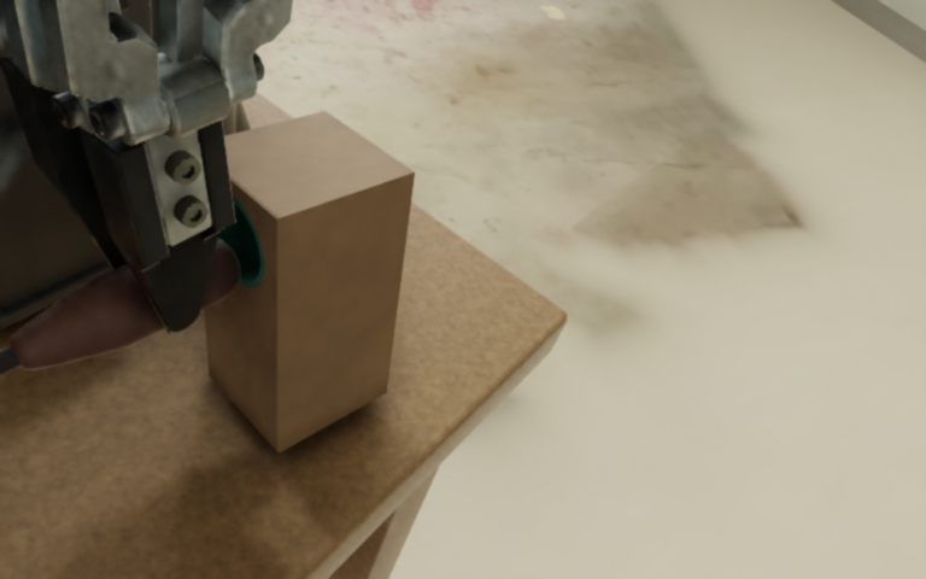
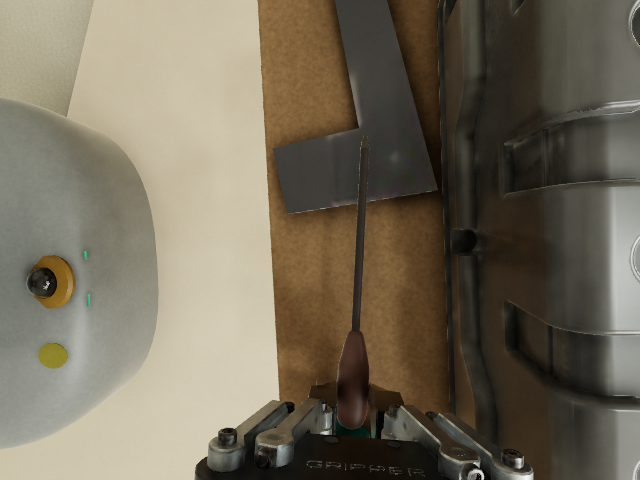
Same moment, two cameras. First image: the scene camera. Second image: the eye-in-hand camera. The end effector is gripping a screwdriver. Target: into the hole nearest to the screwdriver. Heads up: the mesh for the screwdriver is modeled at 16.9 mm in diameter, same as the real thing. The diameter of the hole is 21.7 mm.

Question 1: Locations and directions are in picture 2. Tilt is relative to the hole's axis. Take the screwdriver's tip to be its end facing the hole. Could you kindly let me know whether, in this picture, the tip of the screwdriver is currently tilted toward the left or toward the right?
The tip is tilted toward the right.
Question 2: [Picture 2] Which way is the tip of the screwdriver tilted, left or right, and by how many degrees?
Right, 5 degrees
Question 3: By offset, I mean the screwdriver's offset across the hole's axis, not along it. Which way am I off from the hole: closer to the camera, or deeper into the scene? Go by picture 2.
Deeper into the scene.
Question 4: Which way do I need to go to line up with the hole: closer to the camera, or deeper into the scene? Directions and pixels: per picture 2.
Closer to the camera.
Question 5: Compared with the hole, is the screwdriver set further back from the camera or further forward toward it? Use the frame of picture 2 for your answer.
Further back
